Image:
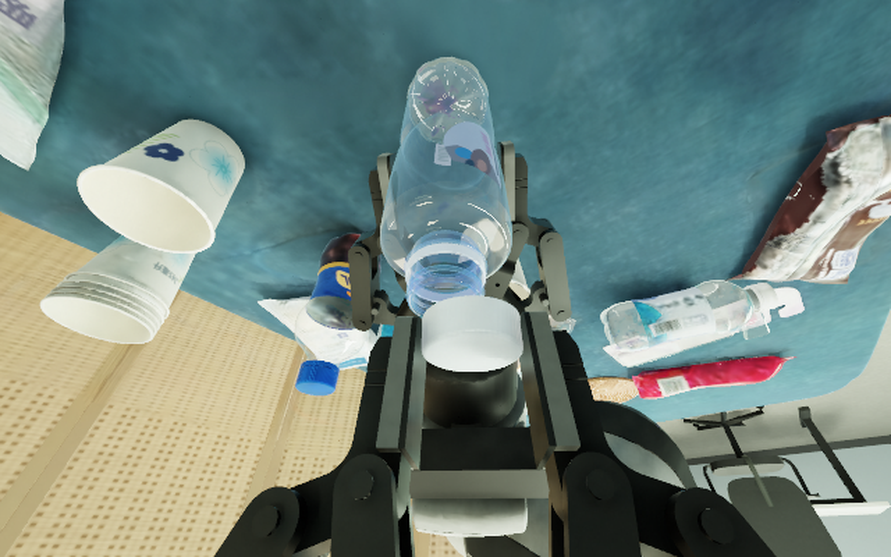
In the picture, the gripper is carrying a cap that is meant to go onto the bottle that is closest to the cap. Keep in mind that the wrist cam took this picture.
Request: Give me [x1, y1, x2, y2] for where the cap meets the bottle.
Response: [350, 190, 560, 400]
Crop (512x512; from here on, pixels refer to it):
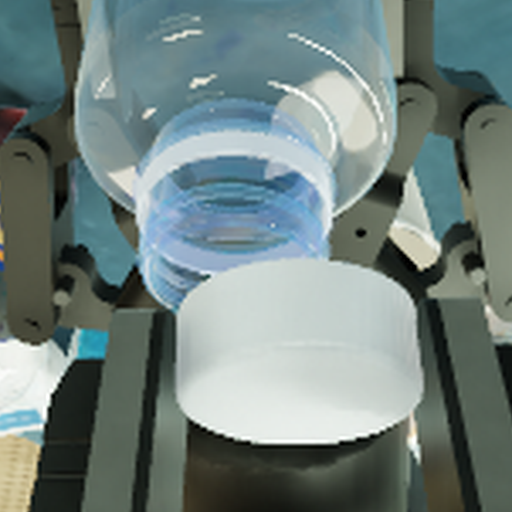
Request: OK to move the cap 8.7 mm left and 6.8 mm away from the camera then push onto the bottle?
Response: No. Tilt the cap's tail end 4.7° towards the camera, pivoting on its leading end. Then make that move, and push it straight on.
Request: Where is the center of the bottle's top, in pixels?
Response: [233, 277]
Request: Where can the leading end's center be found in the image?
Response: [295, 320]
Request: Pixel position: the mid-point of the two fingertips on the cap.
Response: [297, 384]
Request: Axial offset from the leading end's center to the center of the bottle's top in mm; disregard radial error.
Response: 11.9 mm
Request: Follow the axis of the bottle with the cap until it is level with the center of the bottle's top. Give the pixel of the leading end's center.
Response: [292, 249]
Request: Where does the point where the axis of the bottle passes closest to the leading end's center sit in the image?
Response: [232, 346]
